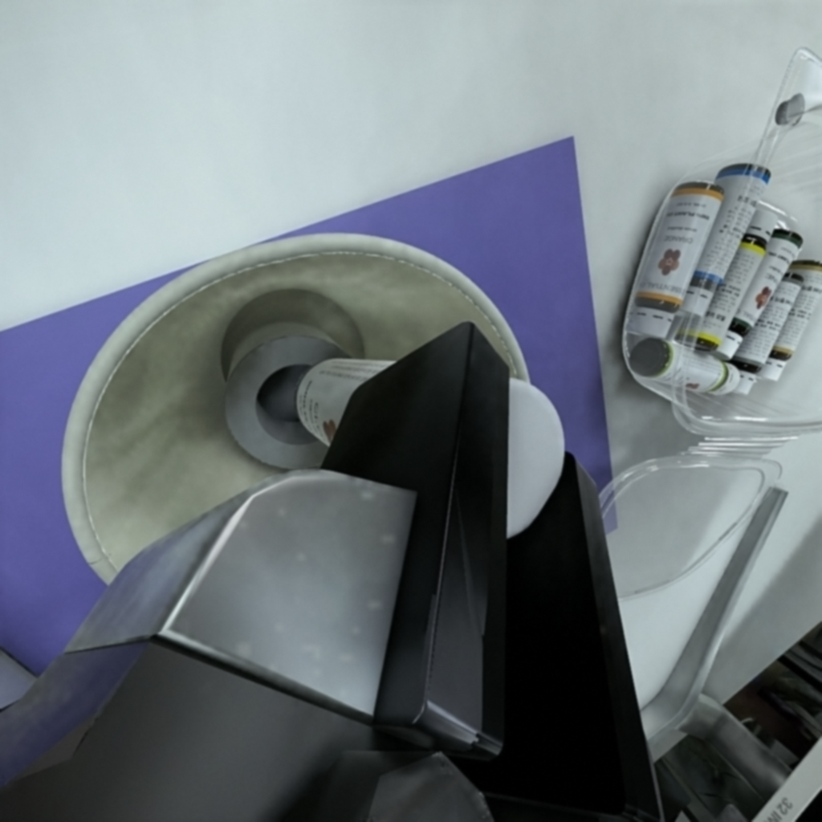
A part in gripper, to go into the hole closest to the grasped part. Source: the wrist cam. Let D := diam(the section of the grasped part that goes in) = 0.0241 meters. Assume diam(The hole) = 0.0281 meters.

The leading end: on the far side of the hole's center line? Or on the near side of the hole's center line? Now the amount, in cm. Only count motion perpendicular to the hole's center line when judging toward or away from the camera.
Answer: Near side, 0.30 cm
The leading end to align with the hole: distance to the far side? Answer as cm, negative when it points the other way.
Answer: 0.30
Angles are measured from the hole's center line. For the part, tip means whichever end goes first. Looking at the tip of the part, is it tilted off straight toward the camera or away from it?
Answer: Away
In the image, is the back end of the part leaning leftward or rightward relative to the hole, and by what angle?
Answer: Rightward, 10°
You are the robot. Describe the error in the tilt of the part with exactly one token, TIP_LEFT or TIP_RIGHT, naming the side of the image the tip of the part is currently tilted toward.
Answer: TIP_LEFT
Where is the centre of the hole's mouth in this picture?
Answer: x=300, y=405
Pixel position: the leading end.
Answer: x=333, y=398
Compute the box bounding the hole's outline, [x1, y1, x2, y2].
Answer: [255, 364, 343, 444]
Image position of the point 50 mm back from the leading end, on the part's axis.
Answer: x=408, y=423
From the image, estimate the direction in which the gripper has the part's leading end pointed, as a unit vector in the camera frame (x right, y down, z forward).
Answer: [-0.46, -0.12, 0.88]
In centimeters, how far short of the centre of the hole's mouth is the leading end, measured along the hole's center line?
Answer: 1.46 cm
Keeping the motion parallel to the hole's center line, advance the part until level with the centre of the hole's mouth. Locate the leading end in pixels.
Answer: x=325, y=385
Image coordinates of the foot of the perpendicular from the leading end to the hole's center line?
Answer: x=306, y=421
